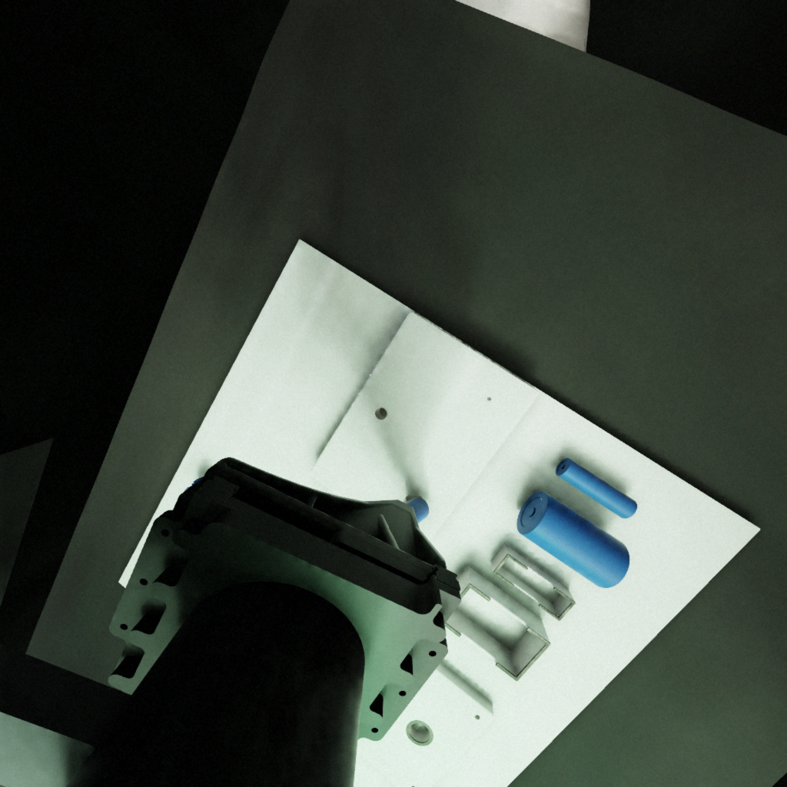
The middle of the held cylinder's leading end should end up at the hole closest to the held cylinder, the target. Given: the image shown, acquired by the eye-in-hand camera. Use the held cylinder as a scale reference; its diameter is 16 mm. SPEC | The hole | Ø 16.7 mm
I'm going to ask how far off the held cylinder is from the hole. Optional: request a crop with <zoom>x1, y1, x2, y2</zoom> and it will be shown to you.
<zoom>360, 450, 460, 550</zoom>
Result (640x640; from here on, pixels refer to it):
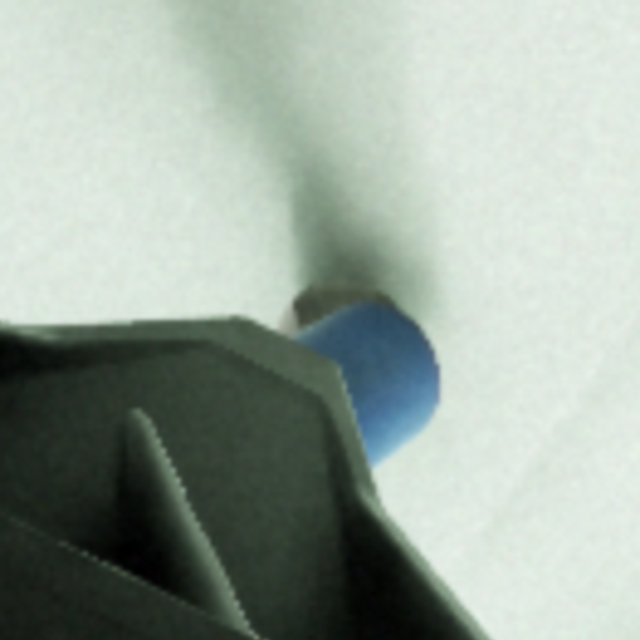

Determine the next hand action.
Swing the held cylinder's back end 20 degrees right and 4 degrees away from the camera, pivoting on its leading end. Shift the held cylinder 4.3 mm left and 1.2 mm away from the camera. Then guide it straight in.
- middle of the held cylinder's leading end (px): (378, 372)
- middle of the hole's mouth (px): (345, 350)
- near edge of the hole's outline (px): (362, 283)
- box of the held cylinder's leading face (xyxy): [315, 299, 442, 445]
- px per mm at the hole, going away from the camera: 8.1
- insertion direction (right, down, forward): [0.19, -0.07, 0.98]
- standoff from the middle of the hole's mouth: 5.2 mm
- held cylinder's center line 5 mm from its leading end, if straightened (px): (373, 392)
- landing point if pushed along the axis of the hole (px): (382, 351)
